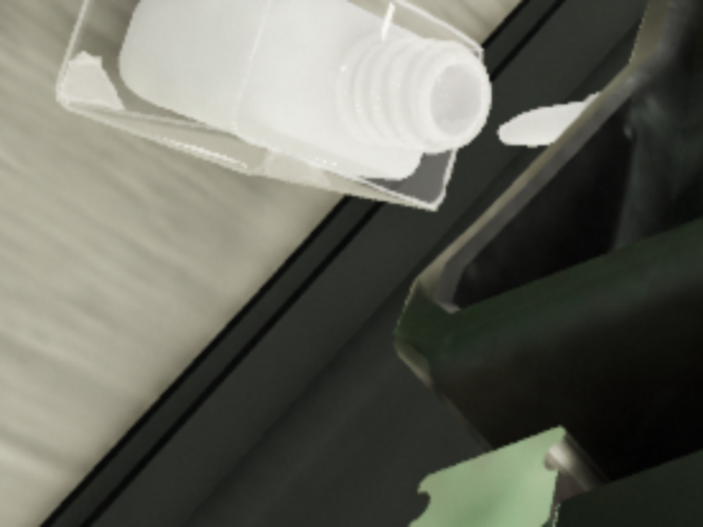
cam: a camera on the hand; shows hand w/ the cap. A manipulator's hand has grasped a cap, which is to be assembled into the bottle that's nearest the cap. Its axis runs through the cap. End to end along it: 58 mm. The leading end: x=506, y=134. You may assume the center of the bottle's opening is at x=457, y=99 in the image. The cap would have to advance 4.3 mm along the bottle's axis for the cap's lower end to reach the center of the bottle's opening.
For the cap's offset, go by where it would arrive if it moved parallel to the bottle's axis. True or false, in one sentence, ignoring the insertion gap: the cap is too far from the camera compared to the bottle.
True, it is too far from the camera.

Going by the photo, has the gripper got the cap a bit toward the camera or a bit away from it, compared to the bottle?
A bit away from the camera, 3 mm.

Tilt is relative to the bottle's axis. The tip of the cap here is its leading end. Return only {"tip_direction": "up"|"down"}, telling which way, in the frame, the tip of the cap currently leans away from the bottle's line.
{"tip_direction": "down"}

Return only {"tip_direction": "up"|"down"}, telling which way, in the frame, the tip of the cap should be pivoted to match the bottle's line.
{"tip_direction": "up"}

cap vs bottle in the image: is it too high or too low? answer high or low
low
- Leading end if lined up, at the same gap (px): x=488, y=103
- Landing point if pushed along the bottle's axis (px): x=476, y=130
